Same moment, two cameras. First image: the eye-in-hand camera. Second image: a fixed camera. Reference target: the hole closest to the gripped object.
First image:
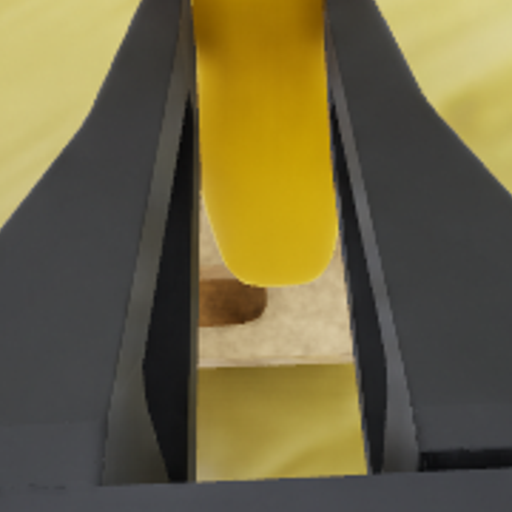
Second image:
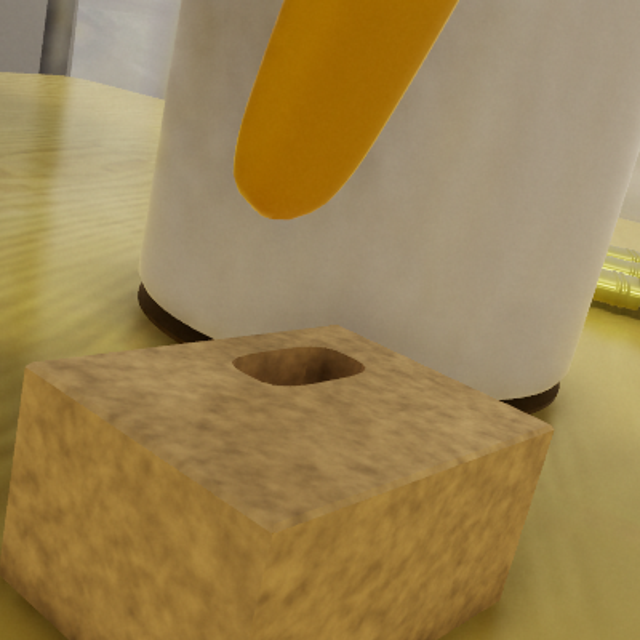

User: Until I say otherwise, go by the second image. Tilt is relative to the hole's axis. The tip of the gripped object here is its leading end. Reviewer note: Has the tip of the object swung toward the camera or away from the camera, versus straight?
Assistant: The tip has swung 11° away from the camera.
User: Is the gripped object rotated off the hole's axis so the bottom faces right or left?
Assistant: left
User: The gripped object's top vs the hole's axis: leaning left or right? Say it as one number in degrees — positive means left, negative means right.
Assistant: -14
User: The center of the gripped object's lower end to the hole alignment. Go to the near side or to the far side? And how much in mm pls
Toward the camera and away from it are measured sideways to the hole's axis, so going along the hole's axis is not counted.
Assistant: 11.3 mm to the far side
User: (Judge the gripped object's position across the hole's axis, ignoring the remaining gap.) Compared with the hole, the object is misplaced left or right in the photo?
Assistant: Left
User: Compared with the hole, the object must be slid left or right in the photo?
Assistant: Right
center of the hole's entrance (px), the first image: (208, 296)
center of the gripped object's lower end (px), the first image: (279, 274)
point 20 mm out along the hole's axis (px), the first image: (201, 285)
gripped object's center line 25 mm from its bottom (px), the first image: (274, 211)
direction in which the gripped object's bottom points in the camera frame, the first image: [0.06, 0.42, 0.90]
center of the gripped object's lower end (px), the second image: (271, 210)
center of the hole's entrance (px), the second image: (301, 365)
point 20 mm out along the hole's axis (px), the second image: (331, 232)
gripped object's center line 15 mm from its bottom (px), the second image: (323, 103)
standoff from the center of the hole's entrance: 23.2 mm
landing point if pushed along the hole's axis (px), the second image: (237, 379)
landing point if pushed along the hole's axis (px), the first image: (280, 287)
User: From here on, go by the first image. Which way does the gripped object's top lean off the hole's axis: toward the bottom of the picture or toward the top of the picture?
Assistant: up
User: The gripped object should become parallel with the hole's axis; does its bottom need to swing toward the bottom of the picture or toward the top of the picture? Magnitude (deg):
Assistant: 17° up
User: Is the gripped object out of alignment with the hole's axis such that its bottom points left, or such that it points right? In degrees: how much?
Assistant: 1° right
